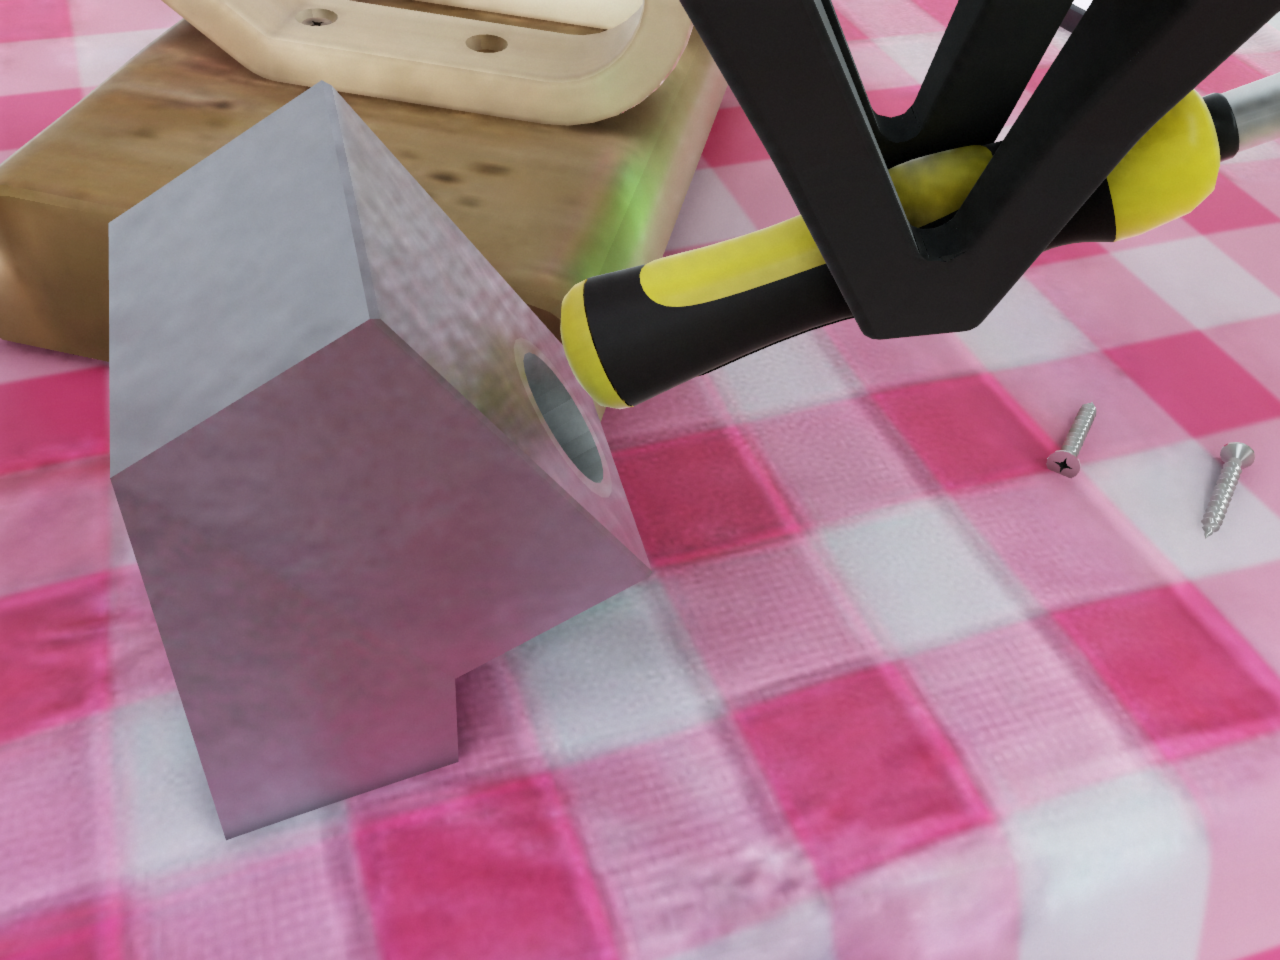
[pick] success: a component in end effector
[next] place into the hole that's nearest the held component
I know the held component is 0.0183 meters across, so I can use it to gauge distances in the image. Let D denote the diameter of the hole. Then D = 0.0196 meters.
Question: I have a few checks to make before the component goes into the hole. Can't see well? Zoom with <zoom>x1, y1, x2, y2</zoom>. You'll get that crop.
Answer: <zoom>460, 100, 910, 550</zoom>
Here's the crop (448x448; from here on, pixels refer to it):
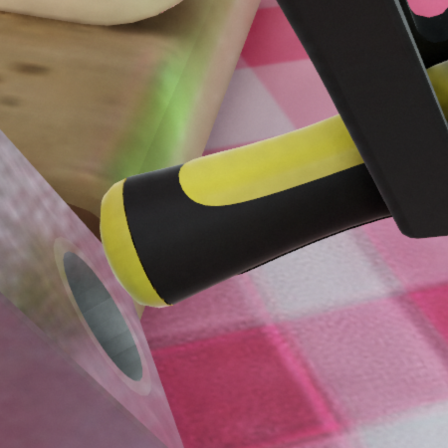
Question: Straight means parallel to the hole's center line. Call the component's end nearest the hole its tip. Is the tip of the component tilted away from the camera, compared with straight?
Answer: Yes
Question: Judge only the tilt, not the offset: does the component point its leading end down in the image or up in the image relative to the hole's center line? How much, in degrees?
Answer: up, 10°
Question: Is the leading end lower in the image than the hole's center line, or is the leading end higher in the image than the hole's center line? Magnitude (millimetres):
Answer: higher, 6.5 mm
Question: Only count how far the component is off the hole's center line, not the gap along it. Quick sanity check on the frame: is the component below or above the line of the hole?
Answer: Above
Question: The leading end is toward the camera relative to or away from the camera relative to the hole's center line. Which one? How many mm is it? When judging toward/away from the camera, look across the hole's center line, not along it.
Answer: away, 6.6 mm
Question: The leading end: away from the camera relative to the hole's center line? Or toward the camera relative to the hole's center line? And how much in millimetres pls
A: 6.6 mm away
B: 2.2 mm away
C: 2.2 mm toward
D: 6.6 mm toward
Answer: A
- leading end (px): [116, 253]
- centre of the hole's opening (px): [104, 316]
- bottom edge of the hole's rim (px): [141, 380]
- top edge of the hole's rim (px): [66, 251]
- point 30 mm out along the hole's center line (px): [301, 203]
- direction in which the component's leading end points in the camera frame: [-0.92, 0.29, 0.26]
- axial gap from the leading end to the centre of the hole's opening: 4.4 mm
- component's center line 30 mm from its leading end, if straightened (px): [308, 142]
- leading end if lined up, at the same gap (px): [131, 300]
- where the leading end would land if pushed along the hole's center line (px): [89, 268]
